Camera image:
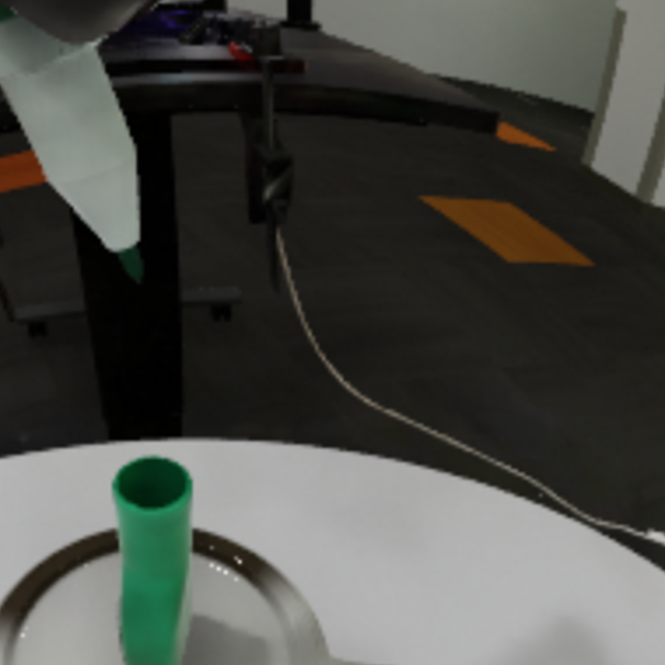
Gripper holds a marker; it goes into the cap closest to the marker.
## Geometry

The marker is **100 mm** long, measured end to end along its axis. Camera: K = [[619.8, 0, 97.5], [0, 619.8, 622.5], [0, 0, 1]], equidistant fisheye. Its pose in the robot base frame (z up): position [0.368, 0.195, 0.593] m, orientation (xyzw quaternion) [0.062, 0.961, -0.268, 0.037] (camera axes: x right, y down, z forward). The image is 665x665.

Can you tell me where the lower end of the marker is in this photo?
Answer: [140, 285]

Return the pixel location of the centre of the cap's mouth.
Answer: [152, 482]

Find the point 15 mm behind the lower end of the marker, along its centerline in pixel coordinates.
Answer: [87, 154]

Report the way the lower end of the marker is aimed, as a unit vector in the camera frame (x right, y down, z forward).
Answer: [0.35, 0.49, 0.80]

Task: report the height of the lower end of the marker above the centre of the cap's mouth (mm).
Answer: 30

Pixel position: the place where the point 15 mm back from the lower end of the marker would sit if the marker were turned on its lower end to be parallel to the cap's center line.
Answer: [128, 146]

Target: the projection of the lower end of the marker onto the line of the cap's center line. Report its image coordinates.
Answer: [139, 284]

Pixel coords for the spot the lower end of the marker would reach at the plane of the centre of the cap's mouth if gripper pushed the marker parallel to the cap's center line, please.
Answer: [153, 482]

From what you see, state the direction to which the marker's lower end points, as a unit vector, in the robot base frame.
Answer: [-0.24, 0.04, -0.97]

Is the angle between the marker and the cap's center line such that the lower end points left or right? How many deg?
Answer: 14° right

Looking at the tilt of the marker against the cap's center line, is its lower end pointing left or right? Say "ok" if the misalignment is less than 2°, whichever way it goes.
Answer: Right

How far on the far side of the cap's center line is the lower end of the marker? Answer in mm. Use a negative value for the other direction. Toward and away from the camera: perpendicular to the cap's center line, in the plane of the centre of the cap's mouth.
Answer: 0

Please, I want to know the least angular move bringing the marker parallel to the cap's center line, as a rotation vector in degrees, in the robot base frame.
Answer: [-2, -14, 0]
